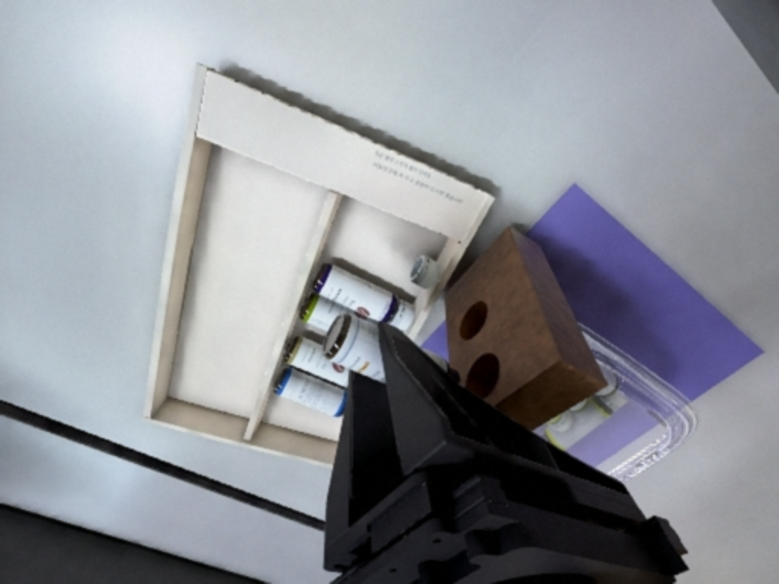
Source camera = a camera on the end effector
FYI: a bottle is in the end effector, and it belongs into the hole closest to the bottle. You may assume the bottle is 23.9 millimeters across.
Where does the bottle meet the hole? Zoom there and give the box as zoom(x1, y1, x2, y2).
zoom(320, 280, 580, 540)
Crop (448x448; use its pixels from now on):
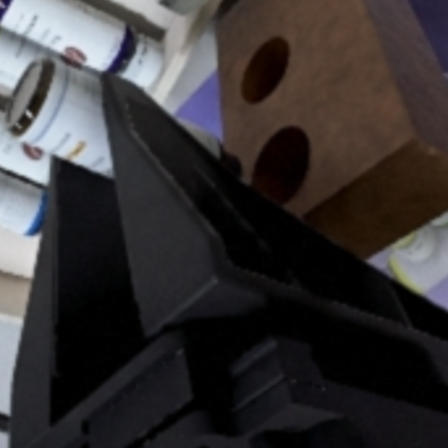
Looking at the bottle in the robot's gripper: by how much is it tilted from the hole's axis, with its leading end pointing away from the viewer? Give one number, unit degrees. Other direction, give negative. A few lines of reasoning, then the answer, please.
If it were straight, the bottle would be seen about 60° from end-on
It's seen about 56° from end-on
Its rear end leans 60 - 56 = 4° toward the viewer, so its leading end points away from the viewer
So: 4
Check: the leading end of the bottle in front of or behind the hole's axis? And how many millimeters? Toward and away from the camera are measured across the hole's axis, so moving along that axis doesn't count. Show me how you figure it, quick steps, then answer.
Leading end at x=223, y=181, hole at x=279, y=166
Gap along the axis ≈ 14.2 mm
Pushed straight in, it lands at x=260, y=198
Its miss has a component of 5.7 px away from the viewer
Scale that way ≈ 1.85 px/mm
Offset = 5.7 / 1.85 = 3.1 mm
So: behind, 3.1 mm
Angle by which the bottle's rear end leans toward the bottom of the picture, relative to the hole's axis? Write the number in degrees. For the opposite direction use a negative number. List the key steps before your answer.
Leading end at x=223, y=181
50 mm back along its center line: x=85, y=120
If it were straight, that would be at x=82, y=116
The difference has a component of 2.0 px toward the bottom of the picture
At about 3.55 px/mm, that's 2.0 / 3.55 = 0.6 mm
Its rear end leans asin(0.6 / 50) = 1° that way, so its leading end points toward the top of the picture
So: 1
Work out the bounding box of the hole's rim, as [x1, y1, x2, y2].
[251, 126, 310, 210]
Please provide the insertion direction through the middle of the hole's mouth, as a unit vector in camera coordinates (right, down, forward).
[0.86, 0.45, 0.26]
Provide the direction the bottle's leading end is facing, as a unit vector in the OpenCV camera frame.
[0.83, 0.43, 0.34]
